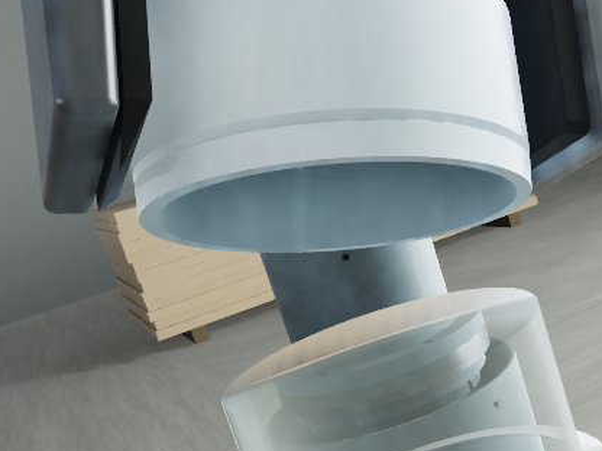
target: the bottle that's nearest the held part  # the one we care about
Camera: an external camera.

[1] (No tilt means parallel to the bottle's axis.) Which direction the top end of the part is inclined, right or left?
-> It is inclined to the right.

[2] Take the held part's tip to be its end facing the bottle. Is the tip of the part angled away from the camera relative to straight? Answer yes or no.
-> no

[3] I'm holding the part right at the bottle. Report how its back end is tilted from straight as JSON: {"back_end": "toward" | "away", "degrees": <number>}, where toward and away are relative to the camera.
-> {"back_end": "away", "degrees": 20}

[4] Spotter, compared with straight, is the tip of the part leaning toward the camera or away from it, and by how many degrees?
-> Toward the camera, 20°
